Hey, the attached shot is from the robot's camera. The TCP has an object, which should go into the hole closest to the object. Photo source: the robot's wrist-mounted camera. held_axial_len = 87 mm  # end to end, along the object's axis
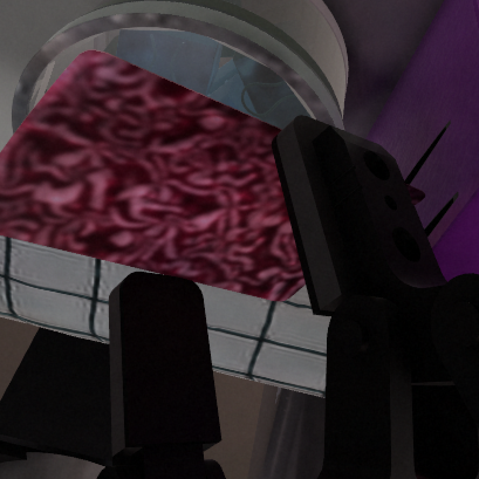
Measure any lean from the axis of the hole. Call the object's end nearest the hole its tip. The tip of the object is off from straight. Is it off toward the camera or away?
away

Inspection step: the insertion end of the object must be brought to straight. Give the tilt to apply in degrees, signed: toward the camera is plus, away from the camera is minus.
27°
